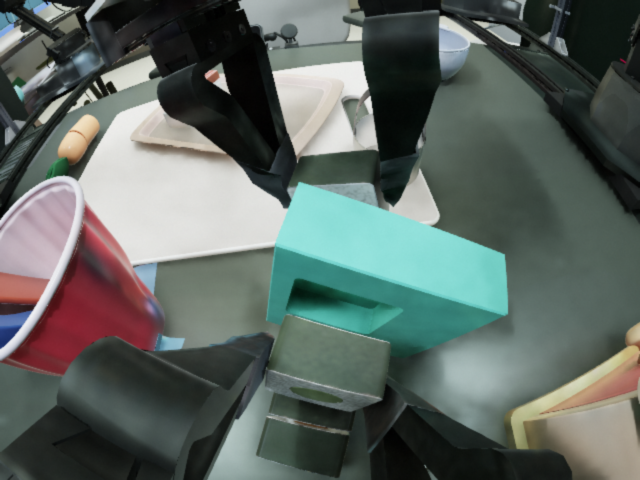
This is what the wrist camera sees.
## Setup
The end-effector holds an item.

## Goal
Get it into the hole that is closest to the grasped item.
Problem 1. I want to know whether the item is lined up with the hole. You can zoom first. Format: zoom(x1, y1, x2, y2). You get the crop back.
zoom(230, 200, 470, 440)
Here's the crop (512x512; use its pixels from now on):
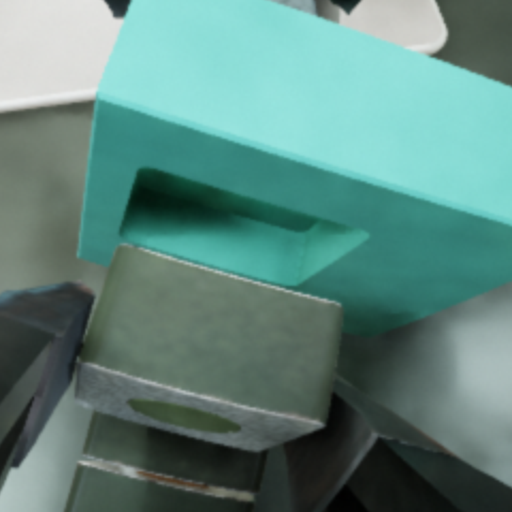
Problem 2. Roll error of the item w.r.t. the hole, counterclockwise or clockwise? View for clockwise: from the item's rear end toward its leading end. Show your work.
Across its leading end, its midline runs from (111, 275) to (309, 330)
Matched to the hole, that would run from (111, 273) to (307, 331)
So it's rolled about 2° counterclockwise
So: counterclockwise
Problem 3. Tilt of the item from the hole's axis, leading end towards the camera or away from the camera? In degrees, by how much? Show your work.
If it were straight, the item would be seen about 76° from end-on
It's seen about 69° from end-on
Its rear end leans 76 - 69 = 7° towards the camera, so its leading end points away from the camera
So: 7 deg away
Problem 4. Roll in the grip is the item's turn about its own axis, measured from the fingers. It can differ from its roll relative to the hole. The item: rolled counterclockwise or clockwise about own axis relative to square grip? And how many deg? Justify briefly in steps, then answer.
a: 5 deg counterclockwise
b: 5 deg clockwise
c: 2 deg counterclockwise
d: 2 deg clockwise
Across its leading end, its midline runs from (111, 275) to (309, 330)
Square in the fingers, that would run from (112, 272) to (306, 332)
So it's rolled about 5° counterclockwise
So: a
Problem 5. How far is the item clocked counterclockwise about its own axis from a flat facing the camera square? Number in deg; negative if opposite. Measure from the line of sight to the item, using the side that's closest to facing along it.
-7
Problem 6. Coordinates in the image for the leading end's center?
(211, 304)
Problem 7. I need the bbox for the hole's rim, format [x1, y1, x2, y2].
[117, 163, 374, 288]
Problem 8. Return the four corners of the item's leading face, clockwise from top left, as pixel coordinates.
(119, 232), (348, 296), (279, 355), (104, 306)
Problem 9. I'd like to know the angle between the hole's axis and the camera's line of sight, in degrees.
70
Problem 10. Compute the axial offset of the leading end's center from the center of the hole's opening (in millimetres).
13.3
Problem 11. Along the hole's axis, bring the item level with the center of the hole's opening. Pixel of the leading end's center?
(228, 236)
